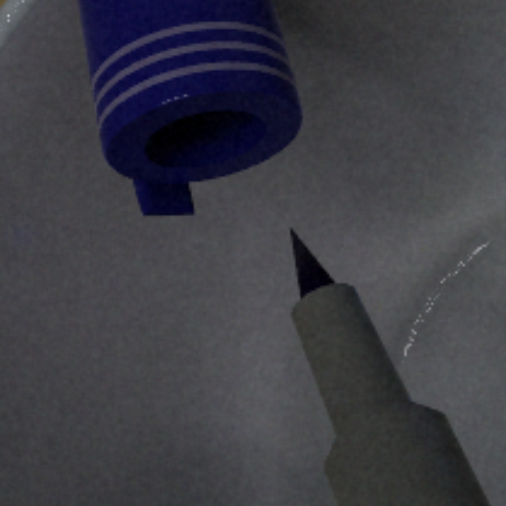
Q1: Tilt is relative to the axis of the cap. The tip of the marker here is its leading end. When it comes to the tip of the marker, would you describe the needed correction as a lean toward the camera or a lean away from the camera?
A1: Toward

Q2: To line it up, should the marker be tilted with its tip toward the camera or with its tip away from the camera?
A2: Tilt it 12° with its tip toward the camera.

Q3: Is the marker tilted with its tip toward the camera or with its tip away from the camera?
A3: It's tilted 12° with its tip away from the camera.

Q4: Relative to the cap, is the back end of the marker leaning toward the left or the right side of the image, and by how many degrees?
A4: Toward the right side, 8 degrees

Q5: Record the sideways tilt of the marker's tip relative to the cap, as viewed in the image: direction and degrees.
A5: Left, 8°

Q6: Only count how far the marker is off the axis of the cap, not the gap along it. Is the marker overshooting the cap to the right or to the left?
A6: right

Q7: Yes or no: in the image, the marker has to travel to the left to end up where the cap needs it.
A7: Yes

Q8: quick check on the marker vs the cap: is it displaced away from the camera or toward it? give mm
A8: toward the camera, 3.8 mm

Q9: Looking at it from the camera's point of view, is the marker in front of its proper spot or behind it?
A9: front
